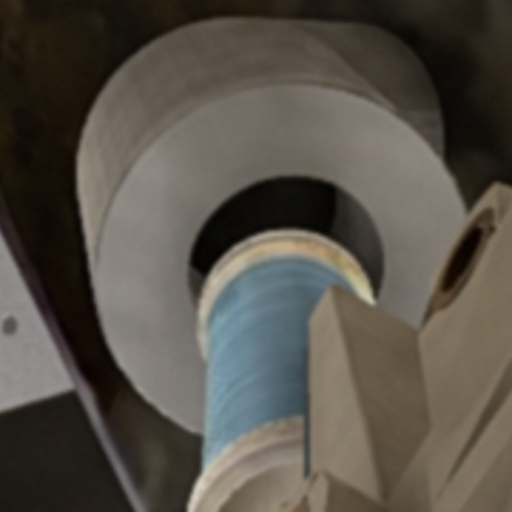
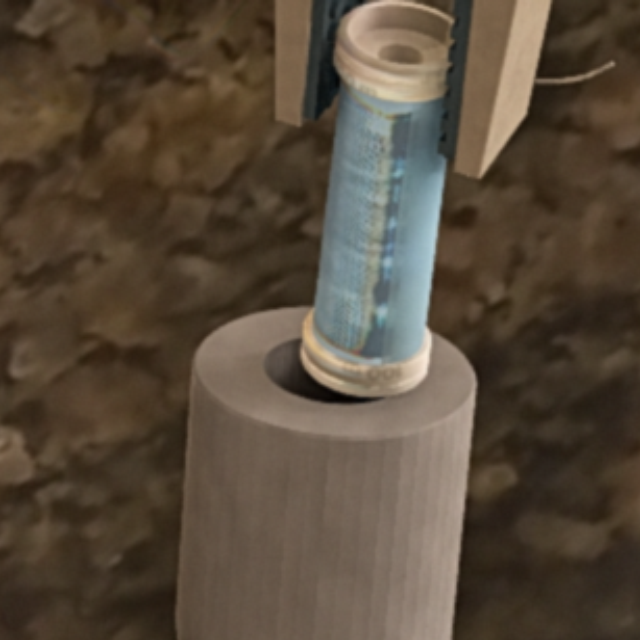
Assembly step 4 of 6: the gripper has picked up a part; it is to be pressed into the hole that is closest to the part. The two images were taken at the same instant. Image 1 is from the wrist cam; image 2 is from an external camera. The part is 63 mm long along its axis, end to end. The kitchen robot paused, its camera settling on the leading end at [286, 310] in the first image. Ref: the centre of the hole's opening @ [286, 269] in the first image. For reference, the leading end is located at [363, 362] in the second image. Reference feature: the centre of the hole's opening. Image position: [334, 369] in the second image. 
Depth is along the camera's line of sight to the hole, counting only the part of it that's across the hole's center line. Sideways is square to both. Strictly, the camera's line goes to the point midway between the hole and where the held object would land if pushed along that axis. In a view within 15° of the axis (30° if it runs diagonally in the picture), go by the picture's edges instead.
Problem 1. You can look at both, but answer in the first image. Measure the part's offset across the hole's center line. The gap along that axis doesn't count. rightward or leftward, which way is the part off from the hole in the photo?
leftward
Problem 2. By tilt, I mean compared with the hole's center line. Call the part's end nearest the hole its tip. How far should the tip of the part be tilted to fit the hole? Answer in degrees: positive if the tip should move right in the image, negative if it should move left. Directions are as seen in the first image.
-7°
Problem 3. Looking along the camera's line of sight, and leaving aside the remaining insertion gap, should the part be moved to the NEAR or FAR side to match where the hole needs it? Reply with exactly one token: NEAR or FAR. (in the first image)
NEAR
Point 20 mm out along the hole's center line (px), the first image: [317, 326]
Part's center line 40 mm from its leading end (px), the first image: [298, 452]
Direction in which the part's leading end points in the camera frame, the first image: [-0.02, -0.18, 0.98]
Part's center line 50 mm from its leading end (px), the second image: [396, 95]
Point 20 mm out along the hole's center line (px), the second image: [344, 256]
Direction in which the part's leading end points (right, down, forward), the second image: [-0.07, 0.79, 0.61]
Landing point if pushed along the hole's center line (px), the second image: [362, 370]
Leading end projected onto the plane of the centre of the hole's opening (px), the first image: [284, 306]
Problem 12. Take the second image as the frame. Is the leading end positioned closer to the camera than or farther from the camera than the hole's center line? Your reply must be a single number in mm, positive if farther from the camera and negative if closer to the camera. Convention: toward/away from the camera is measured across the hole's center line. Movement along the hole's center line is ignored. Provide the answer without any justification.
0.5
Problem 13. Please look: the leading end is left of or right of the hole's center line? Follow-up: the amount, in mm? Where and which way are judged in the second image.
Right, 4.5 mm
